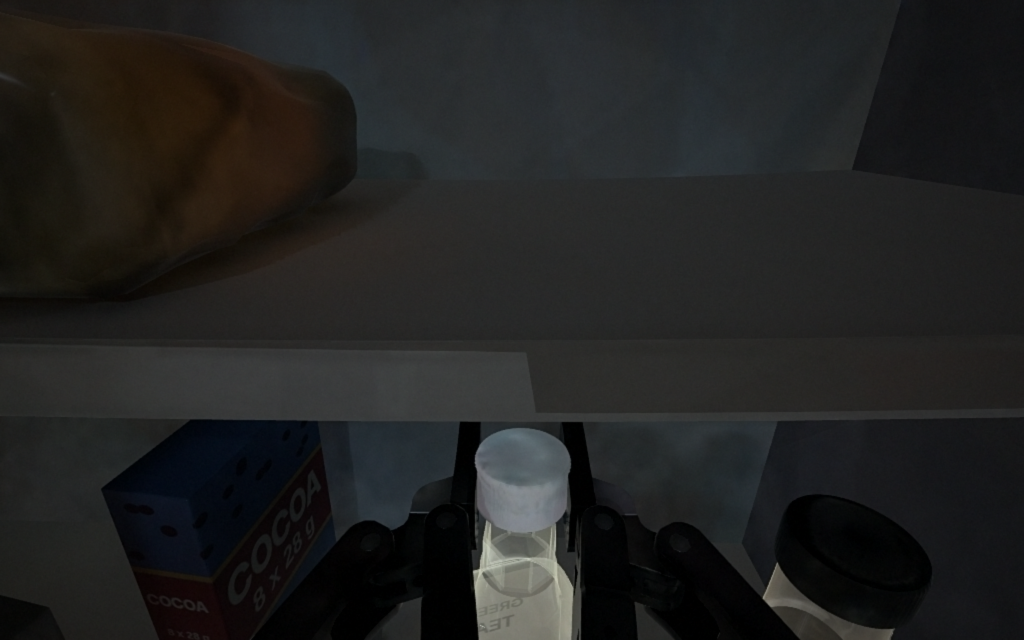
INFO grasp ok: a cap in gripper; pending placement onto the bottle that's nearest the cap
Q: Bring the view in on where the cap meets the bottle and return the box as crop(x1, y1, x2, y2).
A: crop(400, 450, 560, 610)
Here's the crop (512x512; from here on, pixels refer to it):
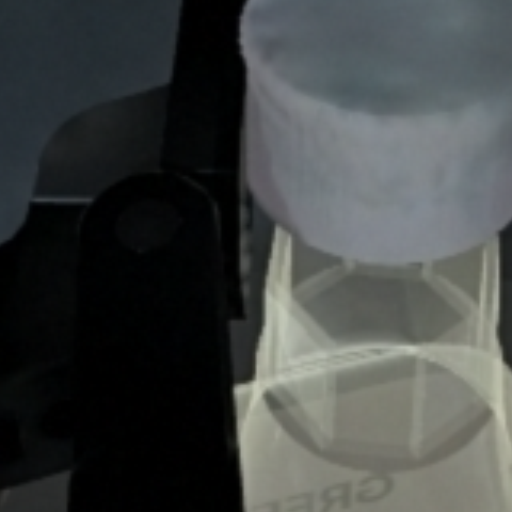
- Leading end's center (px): [388, 149]
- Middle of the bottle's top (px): [384, 260]
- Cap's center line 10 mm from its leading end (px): [391, 69]
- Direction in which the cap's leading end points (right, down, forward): [-0.02, 0.93, 0.36]
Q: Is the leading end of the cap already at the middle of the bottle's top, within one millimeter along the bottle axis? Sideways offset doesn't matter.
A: No
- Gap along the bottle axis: 10.6 mm
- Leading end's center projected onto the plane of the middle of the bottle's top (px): [383, 228]
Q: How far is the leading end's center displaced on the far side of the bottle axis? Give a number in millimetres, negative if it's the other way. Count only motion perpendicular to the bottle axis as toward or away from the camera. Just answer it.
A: +4.2
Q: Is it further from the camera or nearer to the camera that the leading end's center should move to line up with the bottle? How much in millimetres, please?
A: Nearer, 4.2 mm
